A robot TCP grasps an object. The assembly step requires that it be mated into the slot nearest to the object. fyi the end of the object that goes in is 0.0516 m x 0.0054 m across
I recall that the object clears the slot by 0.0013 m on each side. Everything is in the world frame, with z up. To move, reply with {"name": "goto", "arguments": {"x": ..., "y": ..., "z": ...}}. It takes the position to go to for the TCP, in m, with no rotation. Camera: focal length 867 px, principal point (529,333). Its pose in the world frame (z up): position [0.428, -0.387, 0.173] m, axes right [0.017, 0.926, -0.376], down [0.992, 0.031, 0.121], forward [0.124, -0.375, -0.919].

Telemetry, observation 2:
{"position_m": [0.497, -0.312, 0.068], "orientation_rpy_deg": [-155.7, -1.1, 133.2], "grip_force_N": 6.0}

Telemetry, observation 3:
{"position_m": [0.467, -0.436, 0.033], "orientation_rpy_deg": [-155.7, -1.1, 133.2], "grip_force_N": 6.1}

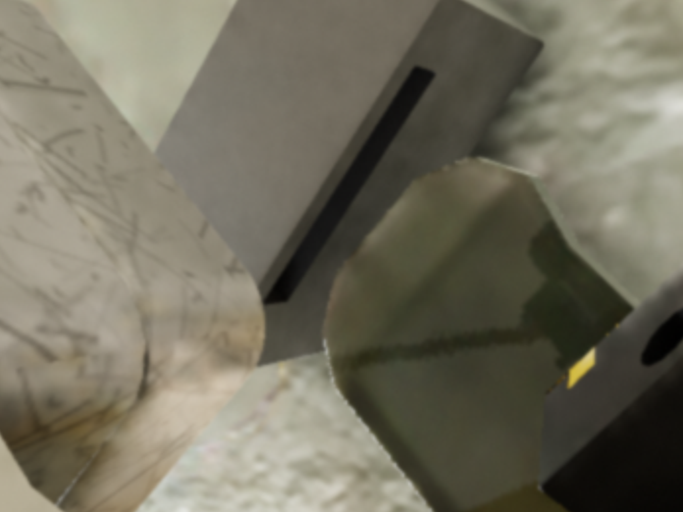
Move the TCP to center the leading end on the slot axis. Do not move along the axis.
{"name": "goto", "arguments": {"x": 0.465, "y": -0.434, "z": 0.038}}
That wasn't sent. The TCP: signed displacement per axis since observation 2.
[-0.030, -0.124, -0.035]
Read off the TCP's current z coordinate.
0.033
